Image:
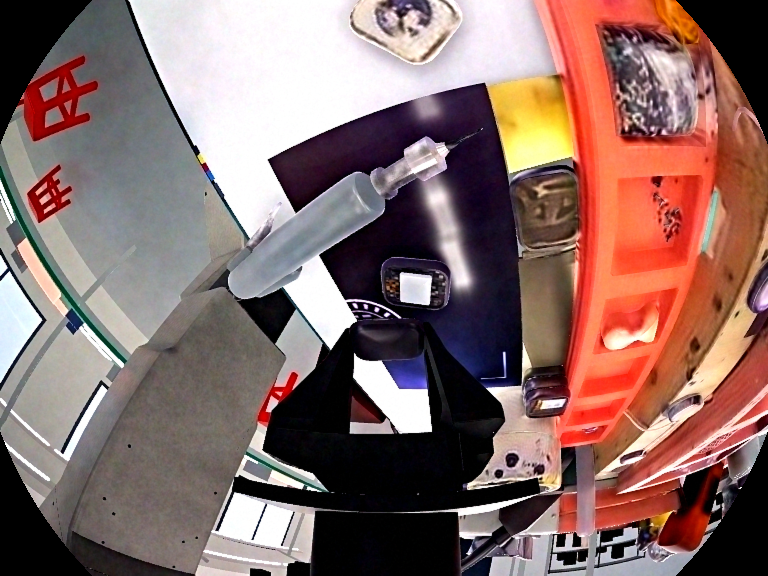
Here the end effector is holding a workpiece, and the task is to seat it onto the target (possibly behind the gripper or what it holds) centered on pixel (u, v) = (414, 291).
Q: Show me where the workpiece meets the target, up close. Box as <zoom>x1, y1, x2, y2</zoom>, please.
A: <zoom>310, 260, 450, 400</zoom>
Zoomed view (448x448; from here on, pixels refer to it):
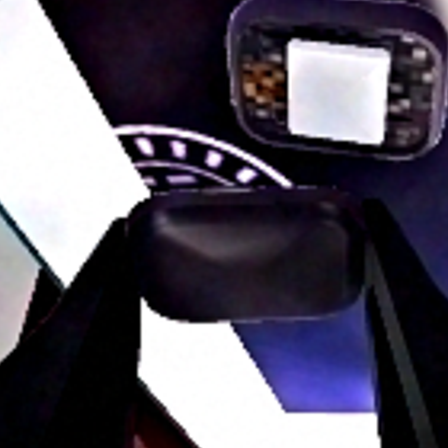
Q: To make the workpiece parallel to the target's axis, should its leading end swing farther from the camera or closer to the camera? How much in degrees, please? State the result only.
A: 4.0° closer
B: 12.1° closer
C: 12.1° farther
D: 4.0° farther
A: A
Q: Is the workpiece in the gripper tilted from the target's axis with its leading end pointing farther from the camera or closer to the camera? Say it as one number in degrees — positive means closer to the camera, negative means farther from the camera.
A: -4.0
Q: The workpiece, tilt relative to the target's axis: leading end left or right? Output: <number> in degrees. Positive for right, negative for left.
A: -12.7
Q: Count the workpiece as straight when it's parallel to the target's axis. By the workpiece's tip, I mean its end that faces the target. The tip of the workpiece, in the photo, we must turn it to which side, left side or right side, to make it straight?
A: right
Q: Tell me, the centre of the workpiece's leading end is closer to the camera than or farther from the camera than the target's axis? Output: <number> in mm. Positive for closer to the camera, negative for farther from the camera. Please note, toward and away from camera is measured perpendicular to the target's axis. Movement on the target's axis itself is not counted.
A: -9.2
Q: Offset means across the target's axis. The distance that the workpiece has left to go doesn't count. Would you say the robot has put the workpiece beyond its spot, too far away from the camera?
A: Yes
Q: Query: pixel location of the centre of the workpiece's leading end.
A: (248, 253)
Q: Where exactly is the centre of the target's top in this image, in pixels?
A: (335, 99)
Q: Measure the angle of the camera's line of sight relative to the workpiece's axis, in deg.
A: 50.9
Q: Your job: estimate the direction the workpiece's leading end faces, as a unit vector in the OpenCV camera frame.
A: [0.01, -0.65, 0.76]
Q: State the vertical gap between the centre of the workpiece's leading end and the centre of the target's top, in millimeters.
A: 35.4
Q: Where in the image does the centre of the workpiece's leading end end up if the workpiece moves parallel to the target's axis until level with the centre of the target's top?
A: (288, 120)
